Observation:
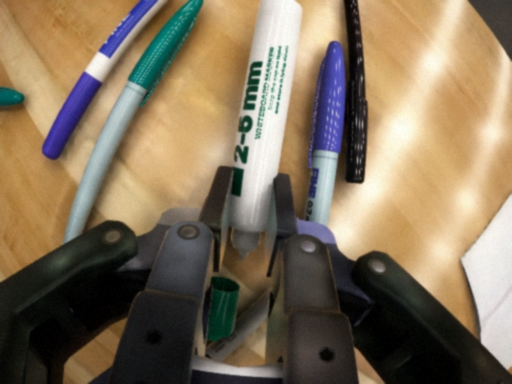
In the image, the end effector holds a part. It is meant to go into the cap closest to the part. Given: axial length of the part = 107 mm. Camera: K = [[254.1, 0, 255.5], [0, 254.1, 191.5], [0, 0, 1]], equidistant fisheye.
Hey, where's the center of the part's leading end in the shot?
(242, 259)
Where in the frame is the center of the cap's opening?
(222, 284)
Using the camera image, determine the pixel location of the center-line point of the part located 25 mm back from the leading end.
(251, 202)
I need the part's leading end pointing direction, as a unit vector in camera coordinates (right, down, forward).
[-0.15, 0.97, 0.19]
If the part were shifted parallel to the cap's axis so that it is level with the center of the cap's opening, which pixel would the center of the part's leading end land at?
(236, 284)
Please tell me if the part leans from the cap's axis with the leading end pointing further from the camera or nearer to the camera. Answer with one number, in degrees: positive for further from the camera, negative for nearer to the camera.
8
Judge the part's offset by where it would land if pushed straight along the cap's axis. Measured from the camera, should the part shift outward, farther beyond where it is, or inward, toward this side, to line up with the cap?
Inward
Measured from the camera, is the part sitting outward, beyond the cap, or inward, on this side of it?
Outward
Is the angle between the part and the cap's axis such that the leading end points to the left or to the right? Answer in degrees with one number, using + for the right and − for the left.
5
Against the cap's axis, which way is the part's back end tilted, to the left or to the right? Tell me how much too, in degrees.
left, 5°
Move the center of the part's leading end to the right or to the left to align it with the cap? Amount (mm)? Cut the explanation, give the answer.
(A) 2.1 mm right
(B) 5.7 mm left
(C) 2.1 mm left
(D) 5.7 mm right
B
